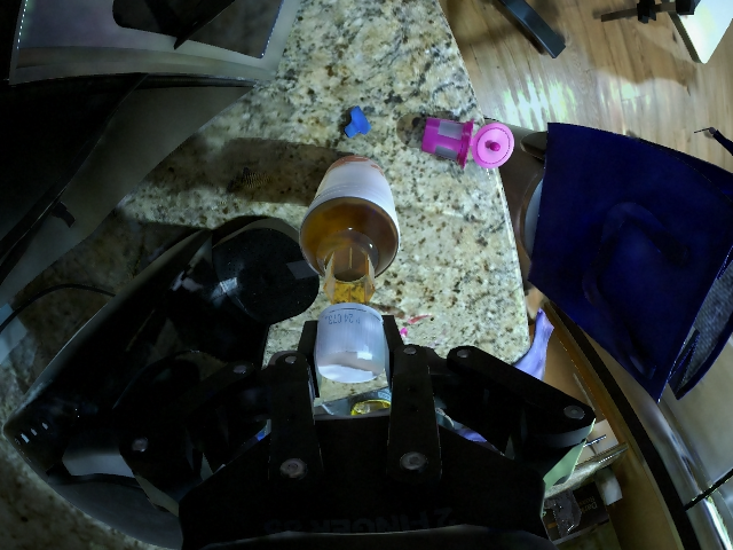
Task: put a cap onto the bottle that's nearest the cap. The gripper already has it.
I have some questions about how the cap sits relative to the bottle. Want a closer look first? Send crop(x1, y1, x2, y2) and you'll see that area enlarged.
crop(290, 240, 440, 390)
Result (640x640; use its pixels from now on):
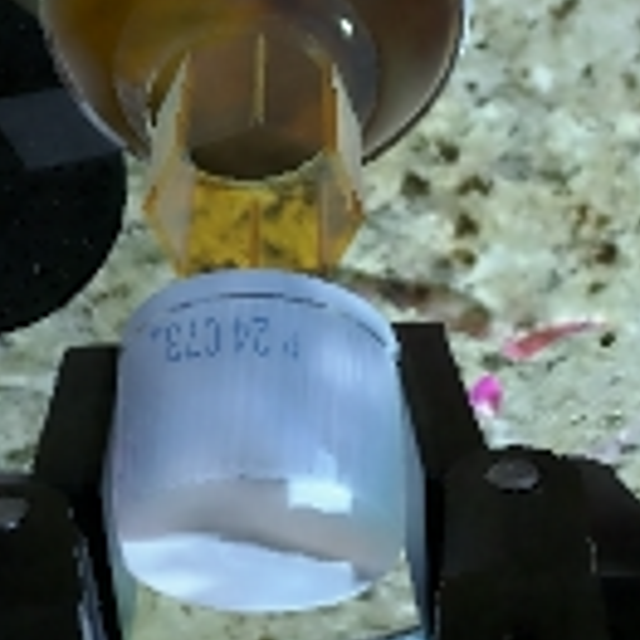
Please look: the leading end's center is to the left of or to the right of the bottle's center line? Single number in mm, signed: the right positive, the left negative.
1.5
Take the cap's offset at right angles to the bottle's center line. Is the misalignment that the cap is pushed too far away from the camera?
Yes
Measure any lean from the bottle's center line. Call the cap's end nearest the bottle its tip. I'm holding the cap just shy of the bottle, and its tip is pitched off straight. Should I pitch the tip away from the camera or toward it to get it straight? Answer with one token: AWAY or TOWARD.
AWAY
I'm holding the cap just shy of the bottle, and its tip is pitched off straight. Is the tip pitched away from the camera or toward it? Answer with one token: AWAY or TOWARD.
TOWARD
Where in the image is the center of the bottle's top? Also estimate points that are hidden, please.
(253, 214)
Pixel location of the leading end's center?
(259, 355)
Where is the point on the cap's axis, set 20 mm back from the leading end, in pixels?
(254, 515)
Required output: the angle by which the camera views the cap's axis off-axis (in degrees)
55°
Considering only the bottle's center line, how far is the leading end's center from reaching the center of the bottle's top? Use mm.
15.9 mm
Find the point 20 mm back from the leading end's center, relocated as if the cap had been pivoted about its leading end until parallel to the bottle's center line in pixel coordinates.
(253, 483)
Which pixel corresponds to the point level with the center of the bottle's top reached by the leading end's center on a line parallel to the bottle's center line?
(263, 270)
